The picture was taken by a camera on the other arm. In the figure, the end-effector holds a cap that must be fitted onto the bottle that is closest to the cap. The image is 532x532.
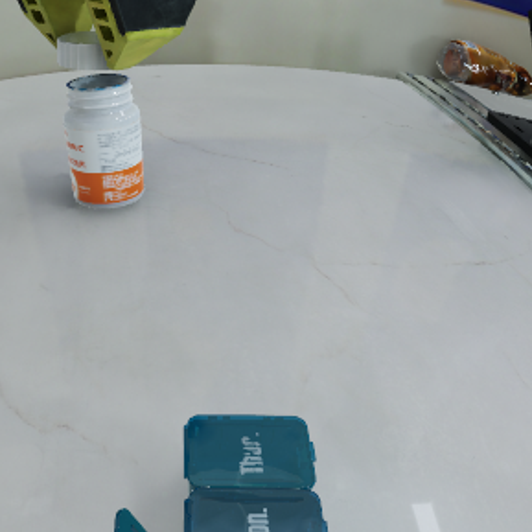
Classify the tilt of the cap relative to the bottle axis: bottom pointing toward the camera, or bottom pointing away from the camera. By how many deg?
away, 2 deg
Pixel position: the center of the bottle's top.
(98, 80)
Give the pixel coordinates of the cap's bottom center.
(96, 61)
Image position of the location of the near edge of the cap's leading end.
(96, 70)
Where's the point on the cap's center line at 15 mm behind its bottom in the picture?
(96, 37)
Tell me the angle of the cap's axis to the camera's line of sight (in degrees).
76 deg
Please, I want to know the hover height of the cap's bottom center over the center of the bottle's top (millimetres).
11.7 mm
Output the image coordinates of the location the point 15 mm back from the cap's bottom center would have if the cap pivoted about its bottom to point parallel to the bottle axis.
(93, 37)
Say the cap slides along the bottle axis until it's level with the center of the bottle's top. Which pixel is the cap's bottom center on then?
(97, 80)
